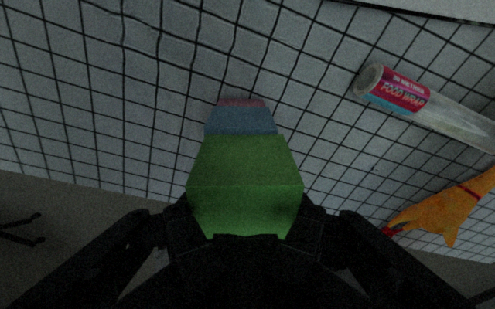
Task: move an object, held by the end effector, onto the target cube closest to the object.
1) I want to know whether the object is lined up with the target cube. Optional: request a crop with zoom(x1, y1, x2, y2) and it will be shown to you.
zoom(150, 70, 320, 240)
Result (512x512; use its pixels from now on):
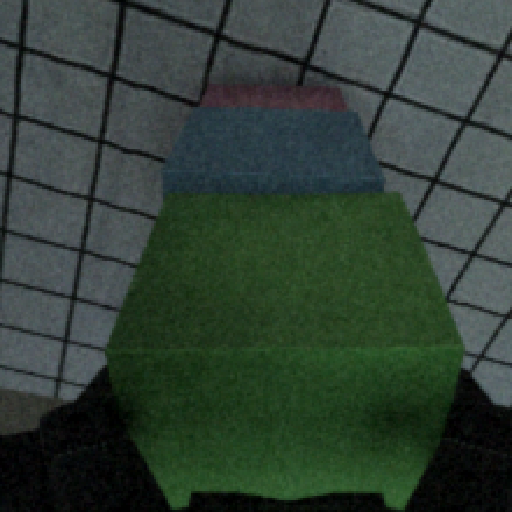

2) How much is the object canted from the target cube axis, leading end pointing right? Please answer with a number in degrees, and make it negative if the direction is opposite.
0

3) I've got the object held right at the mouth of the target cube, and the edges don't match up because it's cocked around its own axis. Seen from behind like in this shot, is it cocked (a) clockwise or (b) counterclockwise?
b

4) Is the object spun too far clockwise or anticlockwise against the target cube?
anticlockwise

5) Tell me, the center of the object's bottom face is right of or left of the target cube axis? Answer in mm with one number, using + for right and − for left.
4.8

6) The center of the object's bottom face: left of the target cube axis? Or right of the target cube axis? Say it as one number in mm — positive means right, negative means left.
4.8

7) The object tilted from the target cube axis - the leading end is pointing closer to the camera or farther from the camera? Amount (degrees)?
1° closer

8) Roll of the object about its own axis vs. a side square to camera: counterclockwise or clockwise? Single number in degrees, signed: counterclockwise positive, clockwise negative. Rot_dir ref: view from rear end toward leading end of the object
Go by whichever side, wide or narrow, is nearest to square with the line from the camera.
-1

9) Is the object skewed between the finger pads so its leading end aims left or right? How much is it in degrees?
1° left

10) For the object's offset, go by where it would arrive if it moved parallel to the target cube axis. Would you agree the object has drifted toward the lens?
No

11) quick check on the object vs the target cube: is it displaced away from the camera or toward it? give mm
away from the camera, 3.2 mm
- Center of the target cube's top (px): (270, 271)
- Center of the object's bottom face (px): (284, 283)
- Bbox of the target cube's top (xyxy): [156, 170, 387, 353]
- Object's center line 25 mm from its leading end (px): (285, 330)
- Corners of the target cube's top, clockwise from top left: (156, 170), (387, 177), (362, 353), (174, 349)
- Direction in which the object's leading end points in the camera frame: [-0.02, -0.54, 0.84]
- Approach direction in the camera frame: [-0.02, -0.52, 0.85]
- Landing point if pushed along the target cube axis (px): (284, 279)
